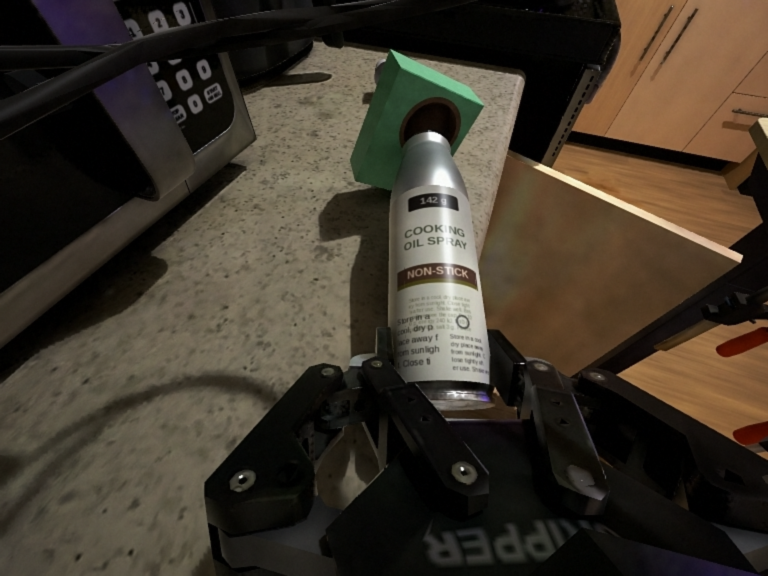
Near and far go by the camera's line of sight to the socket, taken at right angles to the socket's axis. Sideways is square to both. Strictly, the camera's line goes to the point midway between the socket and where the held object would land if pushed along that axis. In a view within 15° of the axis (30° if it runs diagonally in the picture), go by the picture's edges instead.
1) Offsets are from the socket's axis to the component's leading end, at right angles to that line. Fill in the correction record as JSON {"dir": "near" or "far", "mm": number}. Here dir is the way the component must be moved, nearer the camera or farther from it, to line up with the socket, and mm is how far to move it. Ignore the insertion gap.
{"dir": "near", "mm": 4}
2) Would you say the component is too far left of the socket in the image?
Yes
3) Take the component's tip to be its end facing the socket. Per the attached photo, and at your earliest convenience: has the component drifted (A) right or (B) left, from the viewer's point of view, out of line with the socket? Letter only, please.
B
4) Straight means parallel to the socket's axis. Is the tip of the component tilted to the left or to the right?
The tip is tilted to the right.
